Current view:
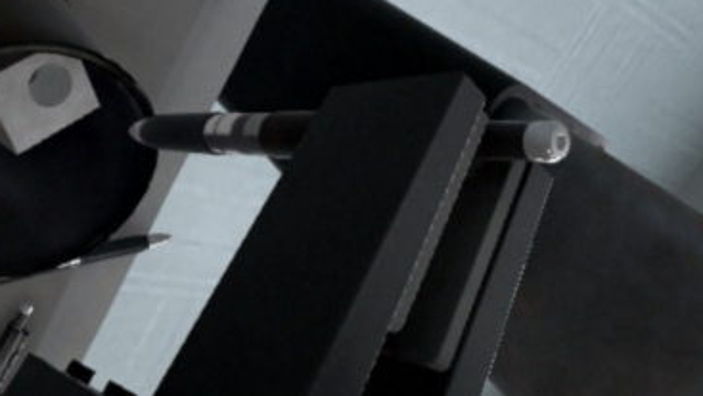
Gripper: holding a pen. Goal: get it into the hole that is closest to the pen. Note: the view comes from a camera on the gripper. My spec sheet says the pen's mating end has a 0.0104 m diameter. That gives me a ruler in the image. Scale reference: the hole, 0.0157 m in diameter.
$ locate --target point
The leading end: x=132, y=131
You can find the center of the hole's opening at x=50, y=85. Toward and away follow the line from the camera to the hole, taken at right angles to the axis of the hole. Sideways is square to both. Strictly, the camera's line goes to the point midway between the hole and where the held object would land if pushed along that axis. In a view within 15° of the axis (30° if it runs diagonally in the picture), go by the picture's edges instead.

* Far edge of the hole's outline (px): x=69, y=95
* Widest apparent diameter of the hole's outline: 46 px
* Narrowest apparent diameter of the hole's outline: 41 px
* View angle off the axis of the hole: 28°
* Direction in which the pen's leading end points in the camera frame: [-0.56, 0.00, 0.83]
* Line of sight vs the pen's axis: 25°
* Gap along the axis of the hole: 41 mm
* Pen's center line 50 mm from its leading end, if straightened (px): x=231, y=184
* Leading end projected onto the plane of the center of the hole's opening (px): x=71, y=98

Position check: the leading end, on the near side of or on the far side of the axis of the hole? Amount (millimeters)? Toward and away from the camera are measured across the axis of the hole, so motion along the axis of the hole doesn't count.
Far side, 10 mm

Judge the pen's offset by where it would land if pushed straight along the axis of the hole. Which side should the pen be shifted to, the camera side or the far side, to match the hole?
The camera side, 10 mm.

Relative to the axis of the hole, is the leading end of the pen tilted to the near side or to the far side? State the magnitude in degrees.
Far side, 13°

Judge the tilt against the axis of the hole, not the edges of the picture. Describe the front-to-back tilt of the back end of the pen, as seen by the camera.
Leaning toward the camera

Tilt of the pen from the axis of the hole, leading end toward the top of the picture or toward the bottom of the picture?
Down
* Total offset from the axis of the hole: 10 mm
